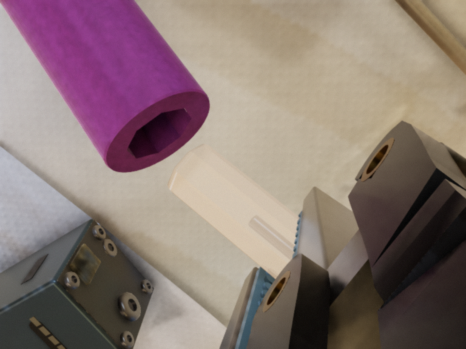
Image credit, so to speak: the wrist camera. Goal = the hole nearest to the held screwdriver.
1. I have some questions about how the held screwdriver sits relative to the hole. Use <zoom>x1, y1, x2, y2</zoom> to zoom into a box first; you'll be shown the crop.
<zoom>30, 30, 290, 290</zoom>
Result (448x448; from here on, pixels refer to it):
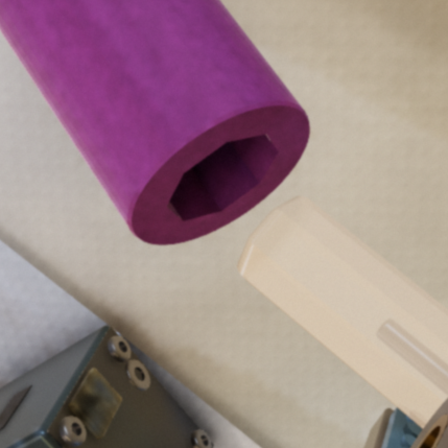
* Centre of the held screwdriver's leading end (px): (269, 233)
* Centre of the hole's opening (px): (224, 178)
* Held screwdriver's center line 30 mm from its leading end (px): (425, 362)
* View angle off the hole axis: 64.5 degrees
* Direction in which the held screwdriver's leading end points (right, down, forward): [-0.75, -0.60, 0.25]
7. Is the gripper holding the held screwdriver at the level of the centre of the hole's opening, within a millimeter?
No
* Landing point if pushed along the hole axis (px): (245, 200)
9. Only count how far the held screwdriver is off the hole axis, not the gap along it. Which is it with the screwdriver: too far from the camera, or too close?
Too far from the camera, 10.4 mm.
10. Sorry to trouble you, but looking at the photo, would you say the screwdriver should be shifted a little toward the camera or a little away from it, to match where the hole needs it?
toward
